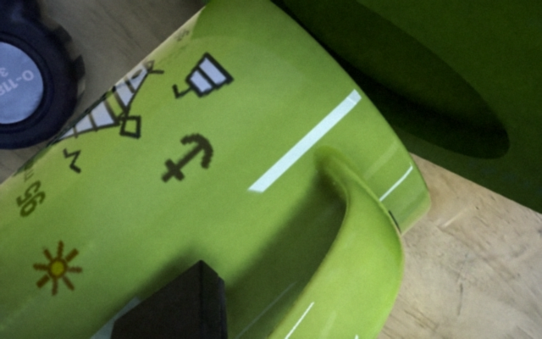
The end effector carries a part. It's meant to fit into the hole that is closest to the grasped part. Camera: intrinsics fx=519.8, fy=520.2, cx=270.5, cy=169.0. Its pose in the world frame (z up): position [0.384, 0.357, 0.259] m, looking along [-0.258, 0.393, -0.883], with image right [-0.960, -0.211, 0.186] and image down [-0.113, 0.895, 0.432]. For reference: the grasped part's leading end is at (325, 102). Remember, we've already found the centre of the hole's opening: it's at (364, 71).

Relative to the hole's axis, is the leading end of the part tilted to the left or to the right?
Right

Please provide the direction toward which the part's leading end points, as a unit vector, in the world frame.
[-0.65, -0.75, -0.17]

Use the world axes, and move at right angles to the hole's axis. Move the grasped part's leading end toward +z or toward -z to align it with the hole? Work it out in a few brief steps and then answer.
Move to the right ≈ 4.1 mm, along [-0.85, 0.33, 0.42]
Move further from the camera ≈ -4.3 mm, along [-0.28, 0.40, -0.87]
z: 4.1 × 0.42 + -4.3 × -0.87 = 5.5 mm
Answer: +z

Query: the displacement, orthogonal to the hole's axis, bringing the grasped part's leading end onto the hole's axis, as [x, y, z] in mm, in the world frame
[-2.3, -0.4, 5.5]

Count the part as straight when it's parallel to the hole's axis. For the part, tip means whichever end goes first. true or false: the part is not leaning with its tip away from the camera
false

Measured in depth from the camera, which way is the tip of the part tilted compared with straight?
Away from the camera

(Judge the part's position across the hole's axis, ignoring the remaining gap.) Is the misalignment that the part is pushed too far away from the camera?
Yes

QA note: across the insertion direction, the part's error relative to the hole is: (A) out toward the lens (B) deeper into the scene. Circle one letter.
B

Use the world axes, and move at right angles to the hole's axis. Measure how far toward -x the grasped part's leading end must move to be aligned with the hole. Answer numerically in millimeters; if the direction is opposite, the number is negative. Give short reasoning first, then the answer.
Move to the right ≈ 4.1 mm, along [-0.85, 0.33, 0.42]
Move further from the camera ≈ -4.3 mm, along [-0.28, 0.40, -0.87]
x: 4.1 × -0.85 + -4.3 × -0.28 = -2.3 mm
Answer: 2.3

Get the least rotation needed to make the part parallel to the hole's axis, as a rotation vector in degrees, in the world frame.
[2, -5, 12]

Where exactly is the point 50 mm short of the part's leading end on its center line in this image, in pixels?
(196, 218)

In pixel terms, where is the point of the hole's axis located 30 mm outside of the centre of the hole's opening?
(303, 159)

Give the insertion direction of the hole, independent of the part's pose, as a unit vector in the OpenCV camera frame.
[0.57, -0.82, 0.00]

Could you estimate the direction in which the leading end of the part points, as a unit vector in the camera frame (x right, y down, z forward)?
[0.75, -0.67, 0.02]

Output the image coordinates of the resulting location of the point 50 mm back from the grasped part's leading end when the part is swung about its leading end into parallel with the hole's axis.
(227, 244)

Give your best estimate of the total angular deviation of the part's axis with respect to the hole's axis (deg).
14°

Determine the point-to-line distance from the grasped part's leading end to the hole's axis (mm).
5.9 mm
